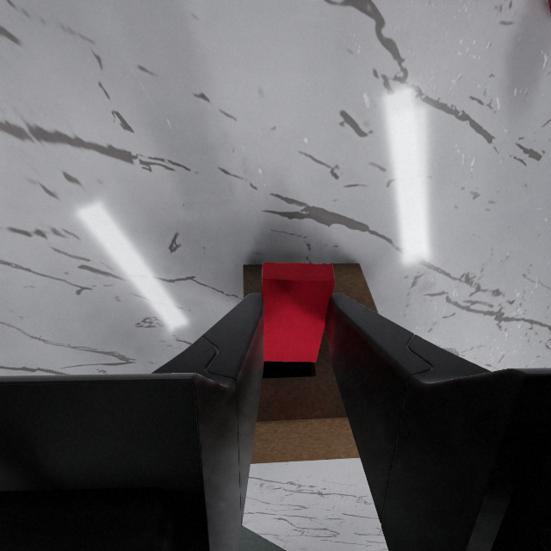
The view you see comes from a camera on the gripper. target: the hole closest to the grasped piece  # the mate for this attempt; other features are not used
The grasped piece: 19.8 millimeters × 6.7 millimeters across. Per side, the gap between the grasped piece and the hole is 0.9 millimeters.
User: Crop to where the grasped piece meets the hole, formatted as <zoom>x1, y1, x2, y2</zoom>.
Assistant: <zoom>160, 250, 380, 470</zoom>
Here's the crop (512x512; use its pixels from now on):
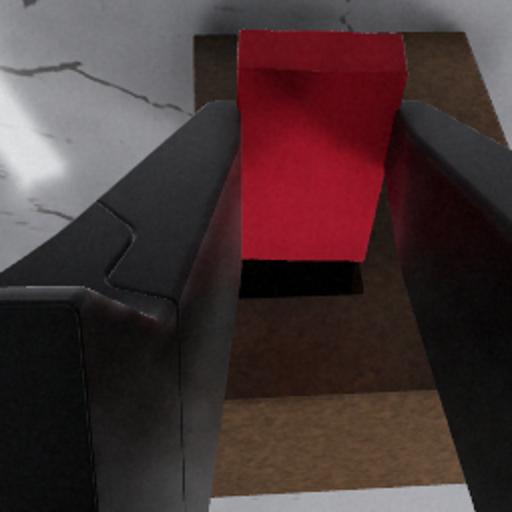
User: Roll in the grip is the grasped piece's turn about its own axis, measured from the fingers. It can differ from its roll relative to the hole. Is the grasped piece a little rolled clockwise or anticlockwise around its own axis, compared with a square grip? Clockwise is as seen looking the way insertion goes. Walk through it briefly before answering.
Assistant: Across its leading end, its midline runs from (234, 241) to (363, 243)
Square in the fingers, that would run from (234, 242) to (363, 241)
So it's rolled about 2° clockwise
=> Clockwise
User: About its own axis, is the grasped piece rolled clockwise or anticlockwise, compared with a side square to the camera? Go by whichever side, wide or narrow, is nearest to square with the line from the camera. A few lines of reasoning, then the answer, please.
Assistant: Across its leading end, its midline runs from (234, 241) to (363, 243)
Square to the camera, that would run from (235, 234) to (363, 250)
So it's rolled about 7° anticlockwise
=> Anticlockwise
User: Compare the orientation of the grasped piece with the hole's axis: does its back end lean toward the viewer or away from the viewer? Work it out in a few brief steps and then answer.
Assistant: Leading end at (299, 242)
30 mm back along its center line: (313, 121)
If it were straight, that would be at (313, 99)
The difference has a component of 20.6 px toward the viewer
At about 5.31 px/mm, that's 20.6 / 5.31 = 3.9 mm
Its back end leans asin(3.9 / 30) = 7° that way, so its leading end points away from the viewer
=> Toward
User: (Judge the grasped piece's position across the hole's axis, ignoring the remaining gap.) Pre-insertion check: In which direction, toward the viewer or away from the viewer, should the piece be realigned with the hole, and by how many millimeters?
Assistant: Away from the viewer, 2.3 mm
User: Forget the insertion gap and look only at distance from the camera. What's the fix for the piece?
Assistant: Move it away from the camera.
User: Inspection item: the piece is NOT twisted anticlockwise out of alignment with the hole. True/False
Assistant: True
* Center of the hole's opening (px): (295, 274)
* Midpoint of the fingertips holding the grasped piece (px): (299, 140)
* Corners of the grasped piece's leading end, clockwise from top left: (235, 222), (361, 224), (364, 263), (234, 260)
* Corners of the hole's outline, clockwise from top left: (229, 256), (356, 251), (364, 294), (231, 299)
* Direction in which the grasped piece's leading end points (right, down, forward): [-0.04, 0.67, 0.74]
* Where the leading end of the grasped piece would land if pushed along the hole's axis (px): (294, 286)
